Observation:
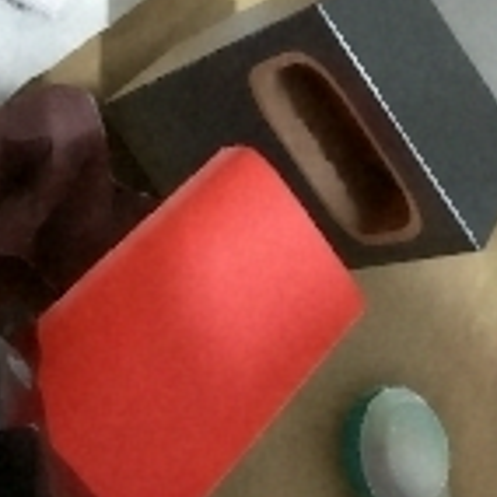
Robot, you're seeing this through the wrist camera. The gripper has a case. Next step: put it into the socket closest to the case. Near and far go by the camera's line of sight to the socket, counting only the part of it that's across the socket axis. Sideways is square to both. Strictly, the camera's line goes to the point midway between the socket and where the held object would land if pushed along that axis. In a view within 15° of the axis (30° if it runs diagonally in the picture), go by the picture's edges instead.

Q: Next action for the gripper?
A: Tilt the case's rear end 5 degrees right and 15 degrees towards the camera, pivoting on its leading end. Shift the case 3.4 mm left and 2.8 mm towards the camera. Then guide it straight in.

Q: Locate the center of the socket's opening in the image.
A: (332, 151)

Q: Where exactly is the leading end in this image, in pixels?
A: (292, 227)

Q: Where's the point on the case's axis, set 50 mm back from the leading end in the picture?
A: (99, 429)

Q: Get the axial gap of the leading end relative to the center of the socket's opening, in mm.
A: 19.9 mm

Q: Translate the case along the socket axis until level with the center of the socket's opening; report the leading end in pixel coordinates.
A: (339, 168)

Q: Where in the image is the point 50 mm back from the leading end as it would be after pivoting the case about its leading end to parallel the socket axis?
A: (128, 433)

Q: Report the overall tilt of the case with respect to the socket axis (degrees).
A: 16 degrees
